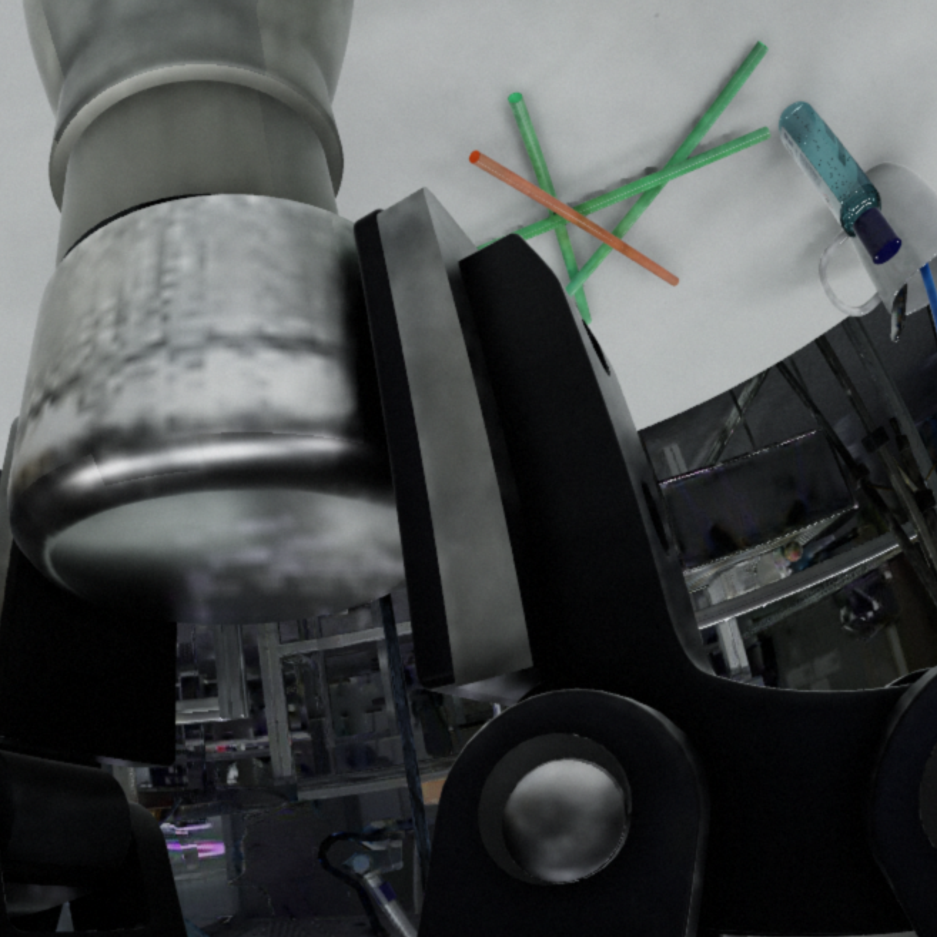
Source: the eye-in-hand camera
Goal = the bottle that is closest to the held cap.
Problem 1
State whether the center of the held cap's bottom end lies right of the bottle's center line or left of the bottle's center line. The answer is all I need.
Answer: Right
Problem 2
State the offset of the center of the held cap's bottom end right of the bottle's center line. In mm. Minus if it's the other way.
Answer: 2.5
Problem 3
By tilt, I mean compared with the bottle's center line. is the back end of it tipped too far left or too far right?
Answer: left
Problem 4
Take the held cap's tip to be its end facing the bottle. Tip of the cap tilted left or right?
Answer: Right
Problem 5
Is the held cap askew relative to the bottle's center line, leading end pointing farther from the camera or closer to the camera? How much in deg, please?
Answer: 4° farther
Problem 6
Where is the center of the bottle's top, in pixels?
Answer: (203, 302)
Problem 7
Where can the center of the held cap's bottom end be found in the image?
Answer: (230, 330)
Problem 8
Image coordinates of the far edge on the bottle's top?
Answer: (211, 381)
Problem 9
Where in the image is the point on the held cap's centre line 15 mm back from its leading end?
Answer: (233, 456)
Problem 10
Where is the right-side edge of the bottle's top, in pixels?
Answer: (353, 291)
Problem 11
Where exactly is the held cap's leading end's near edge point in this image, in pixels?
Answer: (223, 183)
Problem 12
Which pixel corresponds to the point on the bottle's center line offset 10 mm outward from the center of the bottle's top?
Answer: (208, 382)
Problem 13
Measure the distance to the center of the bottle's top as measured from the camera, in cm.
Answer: 7.8 cm
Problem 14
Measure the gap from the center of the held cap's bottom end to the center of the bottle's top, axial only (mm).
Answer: 3.7
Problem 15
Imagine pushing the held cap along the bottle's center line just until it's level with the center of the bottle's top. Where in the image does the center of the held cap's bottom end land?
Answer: (227, 302)
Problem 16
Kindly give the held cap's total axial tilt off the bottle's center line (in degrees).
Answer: 5
